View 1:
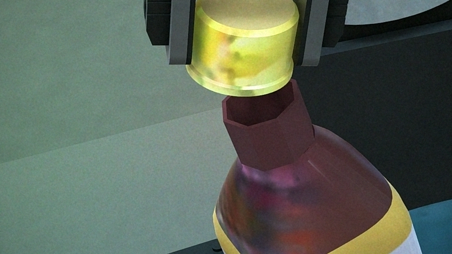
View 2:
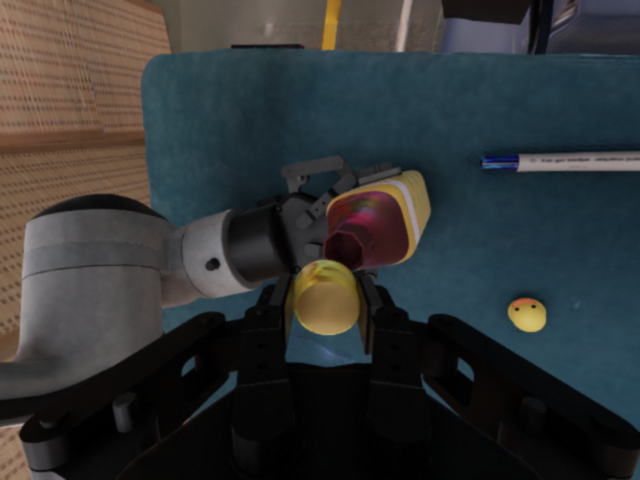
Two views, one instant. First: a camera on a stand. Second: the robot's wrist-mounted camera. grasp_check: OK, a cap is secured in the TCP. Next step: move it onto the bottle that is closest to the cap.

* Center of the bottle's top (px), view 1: x=259, y=100
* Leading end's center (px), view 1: x=238, y=67
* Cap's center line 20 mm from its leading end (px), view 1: x=245, y=12
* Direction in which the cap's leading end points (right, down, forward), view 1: [-0.09, 0.80, 0.59]
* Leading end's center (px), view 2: x=325, y=287
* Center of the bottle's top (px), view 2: x=342, y=251
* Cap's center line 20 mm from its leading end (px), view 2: x=326, y=305
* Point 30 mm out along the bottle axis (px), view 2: x=323, y=269
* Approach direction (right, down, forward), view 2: [0.40, -0.27, 0.88]
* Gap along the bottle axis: 24.5 mm
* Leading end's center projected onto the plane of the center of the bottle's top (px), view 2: x=340, y=271
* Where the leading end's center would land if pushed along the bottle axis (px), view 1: x=261, y=125

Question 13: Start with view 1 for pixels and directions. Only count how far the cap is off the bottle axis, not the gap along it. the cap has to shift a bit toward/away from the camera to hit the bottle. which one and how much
away, 12.7 mm

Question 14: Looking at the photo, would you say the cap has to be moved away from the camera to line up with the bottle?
Yes

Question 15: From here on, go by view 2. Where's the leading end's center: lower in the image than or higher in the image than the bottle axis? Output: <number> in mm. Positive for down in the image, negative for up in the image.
+12.9
